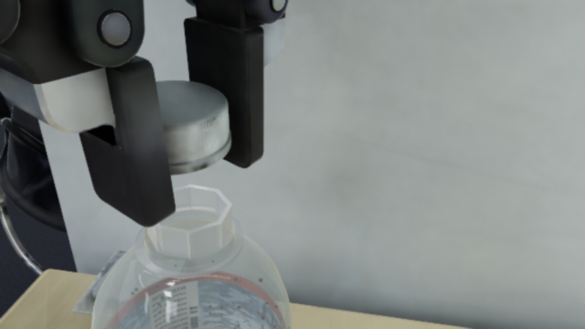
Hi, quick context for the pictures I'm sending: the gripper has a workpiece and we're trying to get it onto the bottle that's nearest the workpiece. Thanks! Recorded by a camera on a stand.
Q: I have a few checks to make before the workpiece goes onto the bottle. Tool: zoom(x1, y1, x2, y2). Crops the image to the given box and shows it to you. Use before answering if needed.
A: zoom(70, 50, 270, 250)
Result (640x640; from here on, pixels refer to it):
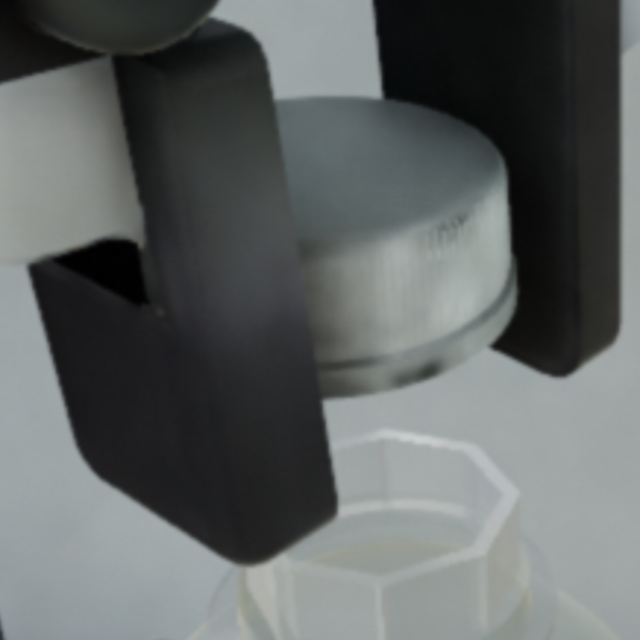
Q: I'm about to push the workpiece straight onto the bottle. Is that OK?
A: Not yet. Tilt the workpiece's back end 5° further from the camera, pivoting on its lower end. Shift the workpiece 2.6 mm to the right and 2.9 mm nearer to the camera. Then slide it straight on.
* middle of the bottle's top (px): [382, 501]
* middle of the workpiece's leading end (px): [337, 298]
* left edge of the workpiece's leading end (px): [145, 311]
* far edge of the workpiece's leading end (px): [333, 217]
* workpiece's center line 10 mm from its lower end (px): [325, 186]
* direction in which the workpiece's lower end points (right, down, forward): [-0.07, 0.83, 0.56]
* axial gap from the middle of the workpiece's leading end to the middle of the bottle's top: 18.3 mm
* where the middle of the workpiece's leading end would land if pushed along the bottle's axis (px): [350, 485]
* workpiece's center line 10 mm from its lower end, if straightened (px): [329, 182]
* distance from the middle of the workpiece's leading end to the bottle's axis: 3.9 mm
